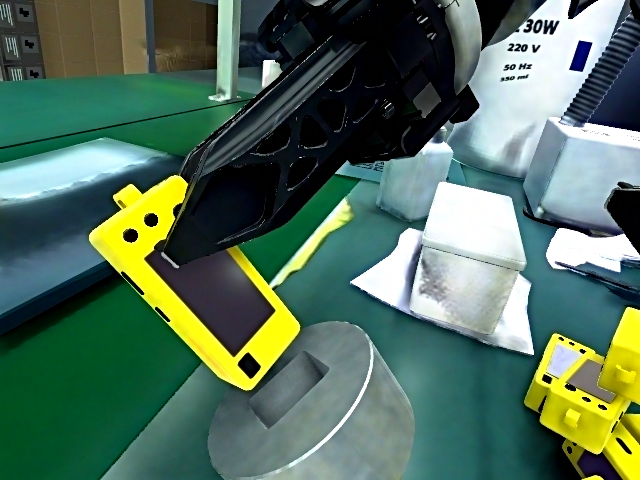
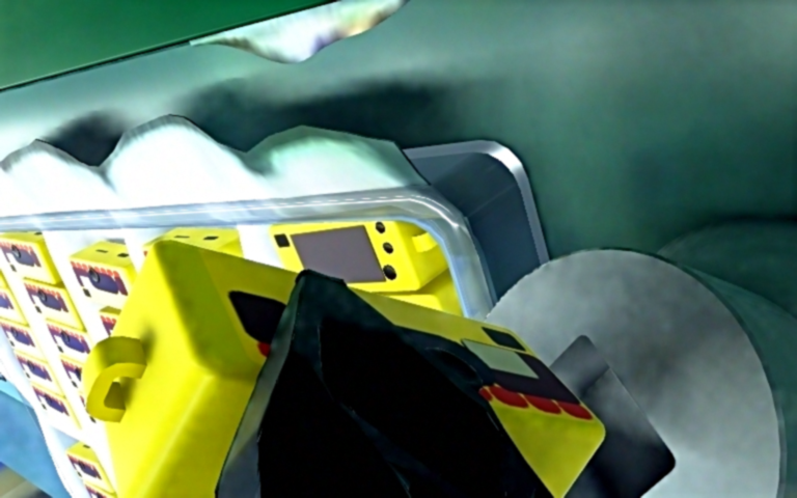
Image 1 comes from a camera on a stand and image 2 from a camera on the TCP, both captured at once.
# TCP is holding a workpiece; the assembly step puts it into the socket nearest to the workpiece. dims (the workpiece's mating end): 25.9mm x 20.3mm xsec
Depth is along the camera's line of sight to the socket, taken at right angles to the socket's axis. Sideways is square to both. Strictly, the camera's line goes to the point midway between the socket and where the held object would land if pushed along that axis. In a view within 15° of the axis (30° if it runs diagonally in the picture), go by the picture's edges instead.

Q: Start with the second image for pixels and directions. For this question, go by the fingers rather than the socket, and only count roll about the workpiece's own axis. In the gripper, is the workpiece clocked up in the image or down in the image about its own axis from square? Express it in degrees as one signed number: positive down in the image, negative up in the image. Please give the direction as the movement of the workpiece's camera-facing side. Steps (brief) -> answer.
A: Across its leading end, its midline runs from [493, 477] to [560, 375]
Square in the fingers, that would run from [486, 465] to [569, 386]
So it's rolled about 14° up in the image
So: -14

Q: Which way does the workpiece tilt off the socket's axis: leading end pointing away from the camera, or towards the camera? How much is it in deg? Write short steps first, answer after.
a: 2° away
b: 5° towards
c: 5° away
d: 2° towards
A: Leading end at [526, 427]
50 mm back along its center line: [228, 380]
If it were straight, that would be at [235, 397]
The difference has a component of 9.4 px away from the camera
At about 4.38 px/mm, that's 9.4 / 4.38 = 2.1 mm
Its tail end leans asin(2.1 / 50) = 2° that way, so its leading end points towards the camera
So: d

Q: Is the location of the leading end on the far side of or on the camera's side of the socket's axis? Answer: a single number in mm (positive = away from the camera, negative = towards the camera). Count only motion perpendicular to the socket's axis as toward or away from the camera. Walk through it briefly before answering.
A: The second image: leading end at [526, 427], socket at [584, 433]
The first image: leading end at [262, 355], socket at [287, 386]
Let g be the gap along the axis, d the offset away from the second image's camera, and s the offset downward in the second image
s ≈ 0.0 mm
In the second image it looks 8.6 mm out along the axis: 0.58 g + 0.82 d = 8.6
In the first image it looks 12.5 mm out along the axis: 0.85 g - 0.42 d - 0.32 s = 12.5
Solving: g = 14.7 mm, d = 0.1 mm
So: 0.1

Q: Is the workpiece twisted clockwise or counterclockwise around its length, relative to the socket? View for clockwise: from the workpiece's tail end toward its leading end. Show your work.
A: Across its leading end, its midline runs from [493, 477] to [560, 375]
Matched to the socket, that would run from [486, 467] to [568, 385]
So it's rolled about 12° counterclockwise
So: Counterclockwise

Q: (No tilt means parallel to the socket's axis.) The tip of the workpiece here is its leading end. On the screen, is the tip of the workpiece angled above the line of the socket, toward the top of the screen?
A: No

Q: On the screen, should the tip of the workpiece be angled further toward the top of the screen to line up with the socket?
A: Yes

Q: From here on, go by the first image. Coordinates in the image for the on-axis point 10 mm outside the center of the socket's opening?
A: [271, 365]

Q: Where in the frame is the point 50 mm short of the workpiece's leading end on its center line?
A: [157, 234]

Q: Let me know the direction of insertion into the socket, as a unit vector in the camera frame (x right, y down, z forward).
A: [0.51, 0.80, 0.32]

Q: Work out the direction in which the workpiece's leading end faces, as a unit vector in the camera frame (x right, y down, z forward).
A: [0.54, 0.77, 0.34]

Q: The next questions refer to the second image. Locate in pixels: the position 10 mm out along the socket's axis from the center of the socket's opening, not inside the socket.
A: [546, 430]

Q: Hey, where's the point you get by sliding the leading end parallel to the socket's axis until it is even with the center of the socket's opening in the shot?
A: [583, 433]

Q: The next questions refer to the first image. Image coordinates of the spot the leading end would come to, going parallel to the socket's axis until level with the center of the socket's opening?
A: [287, 386]

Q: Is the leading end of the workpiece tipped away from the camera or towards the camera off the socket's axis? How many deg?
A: Away, 1°

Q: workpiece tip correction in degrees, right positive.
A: -3

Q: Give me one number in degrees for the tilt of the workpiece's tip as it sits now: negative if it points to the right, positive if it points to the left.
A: -3°
